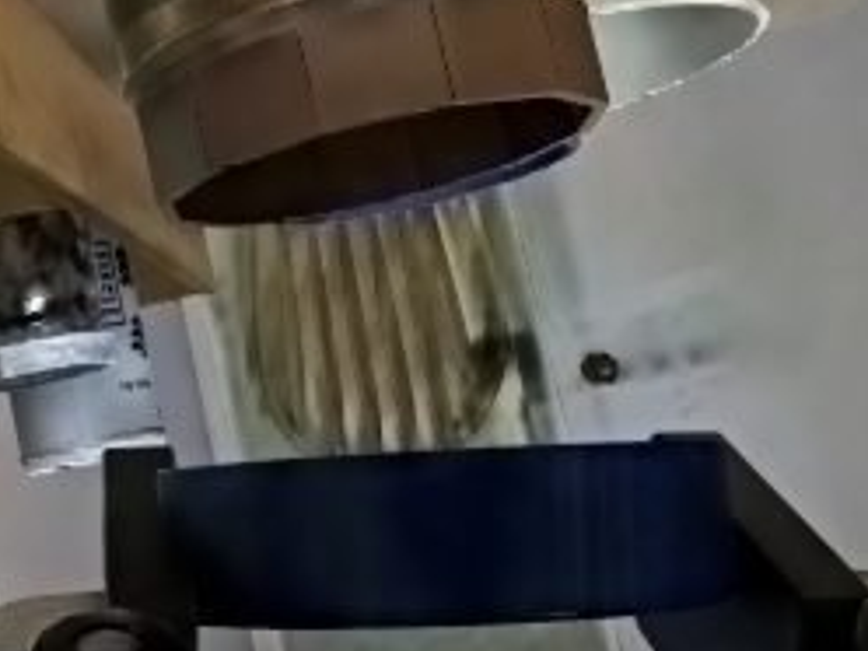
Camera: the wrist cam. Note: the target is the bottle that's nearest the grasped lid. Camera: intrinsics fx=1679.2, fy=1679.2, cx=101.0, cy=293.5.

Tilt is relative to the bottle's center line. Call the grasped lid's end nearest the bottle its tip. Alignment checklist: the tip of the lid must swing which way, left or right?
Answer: left

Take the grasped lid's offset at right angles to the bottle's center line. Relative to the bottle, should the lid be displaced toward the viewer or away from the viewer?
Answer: Away from the viewer

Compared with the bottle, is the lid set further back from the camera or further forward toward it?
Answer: Further forward

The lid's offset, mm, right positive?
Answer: -1.1 mm

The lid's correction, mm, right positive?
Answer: 1.1 mm

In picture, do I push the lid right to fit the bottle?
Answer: Yes
